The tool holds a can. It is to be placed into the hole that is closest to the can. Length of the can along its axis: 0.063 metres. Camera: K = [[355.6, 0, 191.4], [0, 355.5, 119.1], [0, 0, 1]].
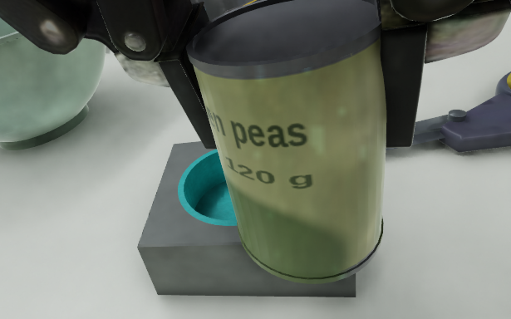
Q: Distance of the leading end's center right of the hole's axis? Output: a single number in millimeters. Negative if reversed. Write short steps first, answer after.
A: Leading end at (305, 218), hole at (235, 179)
Gap along the axis ≈ 7.5 mm
Pushed straight in, it lands at (307, 235)
Its miss has a component of 60.9 px right
Scale that way ≈ 2.81 px/mm
Offset = 60.9 / 2.81 = 21.7 mm
Final answer: 21.7
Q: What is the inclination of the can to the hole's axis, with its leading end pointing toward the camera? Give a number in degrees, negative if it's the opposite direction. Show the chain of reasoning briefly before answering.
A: Leading end at (305, 218)
50 mm back along its center line: (283, 73)
If it were straight, that would be at (290, 68)
The difference has a component of 2.8 px toward the camera
At about 1.74 px/mm, that's 2.8 / 1.74 = 1.6 mm
Its top leans asin(1.6 / 50) = 2° that way, so its leading end points away from the camera
Final answer: -2
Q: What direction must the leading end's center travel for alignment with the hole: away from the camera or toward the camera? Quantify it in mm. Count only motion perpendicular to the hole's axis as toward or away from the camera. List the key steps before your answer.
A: Leading end at (305, 218), hole at (235, 179)
Gap along the axis ≈ 7.5 mm
Pushed straight in, it lands at (307, 235)
Its miss has a component of 63.5 px toward the camera
Scale that way ≈ 1.98 px/mm
Offset = 63.5 / 1.98 = 32.1 mm
Final answer: Away, 32.1 mm
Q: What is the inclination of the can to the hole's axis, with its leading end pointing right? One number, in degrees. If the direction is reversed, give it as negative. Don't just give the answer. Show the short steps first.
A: Leading end at (305, 218)
50 mm back along its center line: (283, 73)
If it were straight, that would be at (290, 68)
The difference has a component of 8.8 px left
At about 4.33 px/mm, that's 8.8 / 4.33 = 2.0 mm
Its top leans asin(2.0 / 50) = 2° that way, so its leading end points right
Final answer: 2
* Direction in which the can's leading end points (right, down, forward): [0.26, 0.83, 0.50]
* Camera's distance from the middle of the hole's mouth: 14.7 cm
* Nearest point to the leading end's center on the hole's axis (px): (232, 164)
